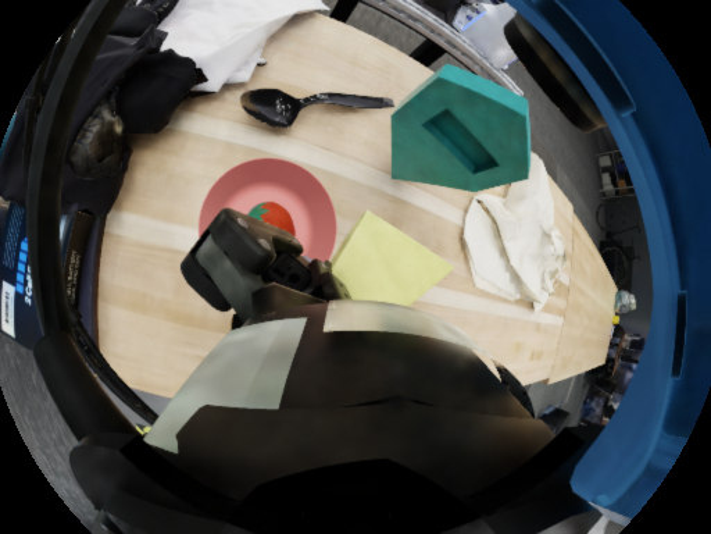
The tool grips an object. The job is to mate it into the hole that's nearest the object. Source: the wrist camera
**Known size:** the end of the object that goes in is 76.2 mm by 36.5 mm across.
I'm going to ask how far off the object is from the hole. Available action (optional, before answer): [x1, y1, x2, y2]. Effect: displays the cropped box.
[250, 0, 560, 310]
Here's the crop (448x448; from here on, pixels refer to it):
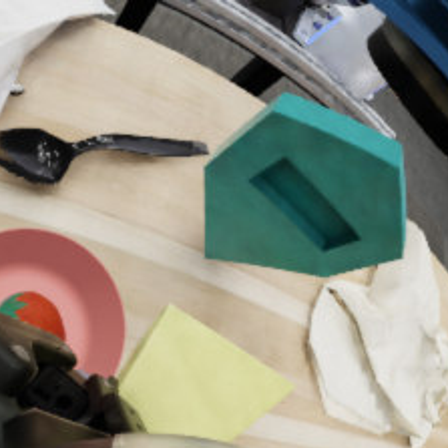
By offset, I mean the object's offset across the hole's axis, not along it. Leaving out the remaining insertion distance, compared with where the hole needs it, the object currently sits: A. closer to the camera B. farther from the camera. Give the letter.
A
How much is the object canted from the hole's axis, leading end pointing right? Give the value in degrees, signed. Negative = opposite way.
0
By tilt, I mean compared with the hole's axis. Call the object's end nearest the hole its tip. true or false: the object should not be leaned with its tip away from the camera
true
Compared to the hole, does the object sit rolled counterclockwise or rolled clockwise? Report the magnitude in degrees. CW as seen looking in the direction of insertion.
11 degrees counterclockwise
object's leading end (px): (221, 353)
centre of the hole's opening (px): (306, 208)
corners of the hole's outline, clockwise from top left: (247, 180), (284, 156), (361, 239), (321, 252)
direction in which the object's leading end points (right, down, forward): [0.45, -0.86, 0.22]
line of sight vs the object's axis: 68 degrees
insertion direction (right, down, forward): [0.45, -0.88, 0.18]
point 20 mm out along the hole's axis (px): (298, 228)
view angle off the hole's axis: 45 degrees
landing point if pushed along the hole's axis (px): (291, 196)
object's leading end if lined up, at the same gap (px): (241, 366)
